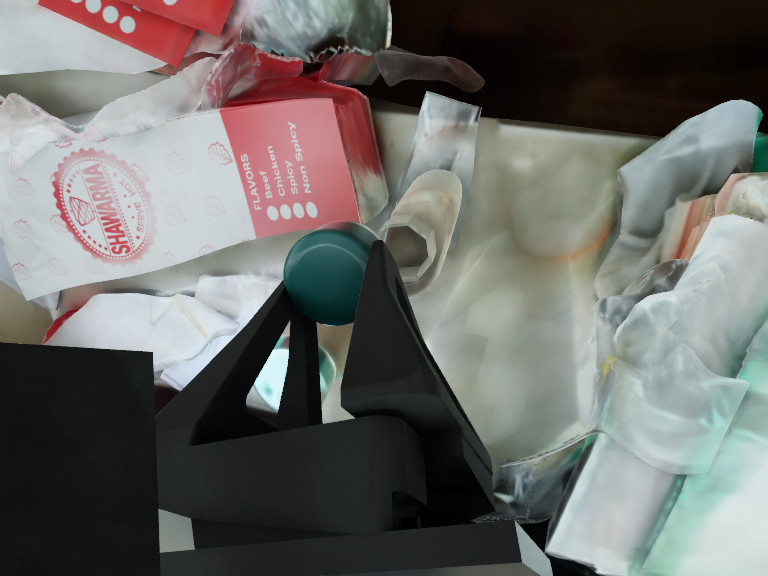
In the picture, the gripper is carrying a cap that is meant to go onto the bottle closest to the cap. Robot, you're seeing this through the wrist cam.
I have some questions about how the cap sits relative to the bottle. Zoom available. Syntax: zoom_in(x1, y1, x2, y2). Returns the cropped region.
zoom_in(260, 140, 490, 370)
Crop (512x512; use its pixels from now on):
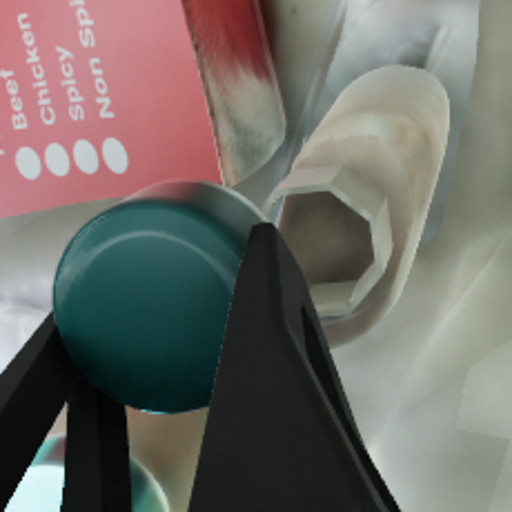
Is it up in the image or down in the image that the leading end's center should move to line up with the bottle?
down
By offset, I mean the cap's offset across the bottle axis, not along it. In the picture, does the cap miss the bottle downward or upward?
It misses upward in the picture.
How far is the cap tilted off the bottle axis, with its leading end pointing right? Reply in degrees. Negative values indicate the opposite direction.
-2
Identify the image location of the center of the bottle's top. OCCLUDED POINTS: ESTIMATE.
(312, 253)
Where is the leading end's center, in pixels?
(192, 277)
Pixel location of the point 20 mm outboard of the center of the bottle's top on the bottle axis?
(292, 284)
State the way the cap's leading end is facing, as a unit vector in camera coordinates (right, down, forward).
[0.19, -0.31, 0.93]
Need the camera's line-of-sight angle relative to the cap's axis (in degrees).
22
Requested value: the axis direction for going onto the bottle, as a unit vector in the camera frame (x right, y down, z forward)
[0.22, -0.36, 0.91]
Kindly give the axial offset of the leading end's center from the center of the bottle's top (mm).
29.7
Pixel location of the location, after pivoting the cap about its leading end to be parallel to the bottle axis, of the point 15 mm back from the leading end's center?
(164, 305)
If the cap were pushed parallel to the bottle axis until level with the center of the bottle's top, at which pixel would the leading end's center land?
(234, 232)
